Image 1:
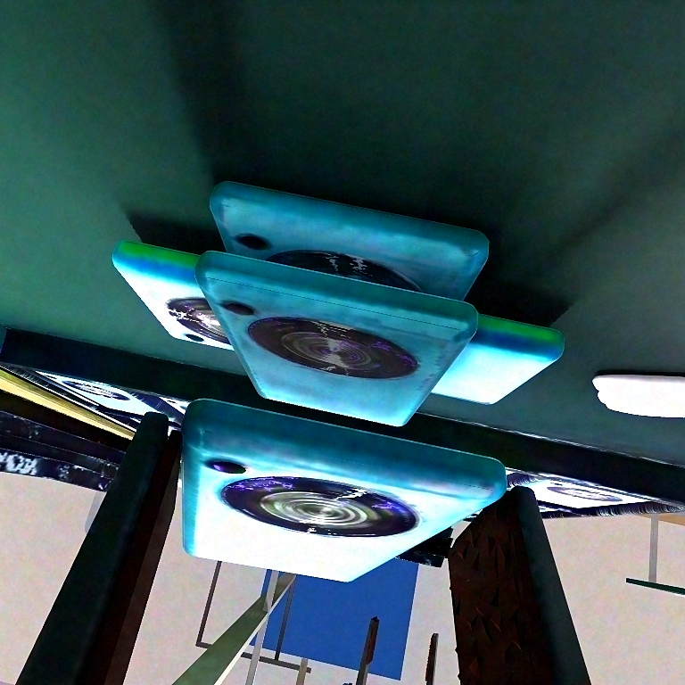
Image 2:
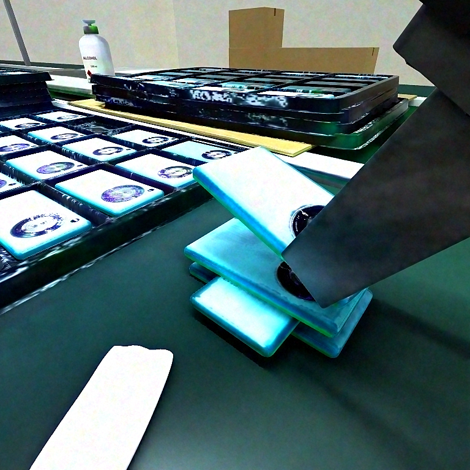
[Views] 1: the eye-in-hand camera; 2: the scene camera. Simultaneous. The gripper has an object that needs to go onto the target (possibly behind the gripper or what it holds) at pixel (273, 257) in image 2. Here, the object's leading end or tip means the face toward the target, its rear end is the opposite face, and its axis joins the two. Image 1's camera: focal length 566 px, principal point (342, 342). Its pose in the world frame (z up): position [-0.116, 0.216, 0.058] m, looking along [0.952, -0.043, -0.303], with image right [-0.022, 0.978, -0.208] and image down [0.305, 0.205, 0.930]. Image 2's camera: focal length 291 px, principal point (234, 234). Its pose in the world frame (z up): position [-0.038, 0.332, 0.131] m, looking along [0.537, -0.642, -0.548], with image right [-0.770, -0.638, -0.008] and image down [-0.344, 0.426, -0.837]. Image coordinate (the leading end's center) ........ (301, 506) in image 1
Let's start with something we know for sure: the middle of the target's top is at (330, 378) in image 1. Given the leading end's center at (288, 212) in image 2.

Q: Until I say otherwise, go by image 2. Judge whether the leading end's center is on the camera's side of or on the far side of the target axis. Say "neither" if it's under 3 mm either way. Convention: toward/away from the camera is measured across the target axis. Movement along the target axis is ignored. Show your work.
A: Image 2: leading end at (288, 212), target at (273, 257)
Image 1: leading end at (301, 506), target at (330, 378)
Let g be the gap along the axis, d the offset away from image 2's camera, and s the offset to the right in image 2
s ≈ 6.4 mm
In image 2 it looks 24.8 mm out along the axis: 0.79 g + 0.61 d - 0.01 s = 24.8
In image 1 it looks 0.1 mm across the axis (right is positive): -0.85 d - 0.53 s = 0.1
Solving: g = 34.6 mm, d = -4.1 mm
=> Camera's side

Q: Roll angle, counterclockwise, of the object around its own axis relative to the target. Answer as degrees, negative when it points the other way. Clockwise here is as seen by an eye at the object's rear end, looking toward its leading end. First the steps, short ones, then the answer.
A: Across its leading end, its midline runs from (227, 163) to (374, 280)
Matched to the target, that would run from (216, 168) to (383, 269)
So it's rolled about 10° clockwise
=> -10

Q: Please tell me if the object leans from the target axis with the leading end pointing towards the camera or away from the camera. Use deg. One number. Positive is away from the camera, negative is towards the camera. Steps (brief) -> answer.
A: Leading end at (288, 212)
10 mm back along its center line: (294, 197)
If it were straight, that would be at (290, 195)
The difference has a component of 1.6 px towards the camera
At about 0.84 px/mm, that's 1.6 / 0.84 = 1.9 mm
Its rear end leans asin(1.9 / 10) = 11° that way, so its leading end points away from the camera
=> 11

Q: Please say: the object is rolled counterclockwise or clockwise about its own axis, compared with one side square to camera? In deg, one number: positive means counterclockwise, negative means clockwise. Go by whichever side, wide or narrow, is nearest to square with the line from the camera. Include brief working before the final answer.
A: Across its leading end, its midline runs from (227, 163) to (374, 280)
Square to the camera, that would run from (198, 182) to (389, 244)
So it's rolled about 31° clockwise
=> -31

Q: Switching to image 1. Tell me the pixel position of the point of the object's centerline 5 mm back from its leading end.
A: (298, 527)

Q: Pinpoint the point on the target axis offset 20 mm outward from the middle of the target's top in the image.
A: (313, 451)

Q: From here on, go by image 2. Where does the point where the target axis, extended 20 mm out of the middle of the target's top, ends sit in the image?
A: (275, 230)

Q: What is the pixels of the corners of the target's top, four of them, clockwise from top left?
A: (183, 246), (235, 215), (374, 270), (336, 329)

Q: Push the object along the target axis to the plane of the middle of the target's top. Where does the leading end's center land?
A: (283, 263)

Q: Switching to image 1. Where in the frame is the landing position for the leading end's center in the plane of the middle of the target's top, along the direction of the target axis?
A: (332, 372)
